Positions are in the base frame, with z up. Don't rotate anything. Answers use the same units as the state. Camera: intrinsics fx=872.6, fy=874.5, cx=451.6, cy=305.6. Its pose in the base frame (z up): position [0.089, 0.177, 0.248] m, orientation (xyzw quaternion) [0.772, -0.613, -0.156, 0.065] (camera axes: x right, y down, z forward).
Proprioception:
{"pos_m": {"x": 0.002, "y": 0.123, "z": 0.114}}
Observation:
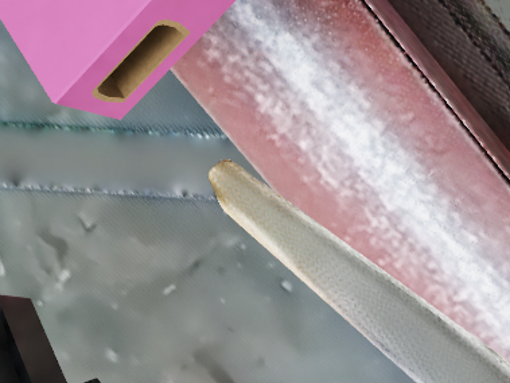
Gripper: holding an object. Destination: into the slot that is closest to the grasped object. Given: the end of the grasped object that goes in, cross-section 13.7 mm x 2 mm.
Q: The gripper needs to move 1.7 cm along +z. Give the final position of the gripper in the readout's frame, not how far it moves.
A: {"x": 0.002, "y": 0.123, "z": 0.131}
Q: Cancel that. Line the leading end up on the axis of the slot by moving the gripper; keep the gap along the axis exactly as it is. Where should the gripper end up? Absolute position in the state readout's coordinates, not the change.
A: {"x": 0.003, "y": 0.123, "z": 0.116}
